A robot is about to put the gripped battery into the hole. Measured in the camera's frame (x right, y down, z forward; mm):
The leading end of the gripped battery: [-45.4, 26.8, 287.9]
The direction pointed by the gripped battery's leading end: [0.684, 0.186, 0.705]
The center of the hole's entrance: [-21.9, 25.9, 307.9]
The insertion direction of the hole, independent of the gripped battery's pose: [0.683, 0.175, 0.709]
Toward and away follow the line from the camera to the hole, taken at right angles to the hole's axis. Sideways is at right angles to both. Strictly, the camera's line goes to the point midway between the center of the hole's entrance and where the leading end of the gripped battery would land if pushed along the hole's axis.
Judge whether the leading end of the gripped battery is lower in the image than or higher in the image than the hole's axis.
lower
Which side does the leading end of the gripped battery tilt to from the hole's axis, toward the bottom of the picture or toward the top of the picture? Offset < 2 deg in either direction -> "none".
none
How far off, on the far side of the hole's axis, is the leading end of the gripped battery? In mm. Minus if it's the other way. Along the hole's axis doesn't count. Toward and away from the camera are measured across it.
2.8
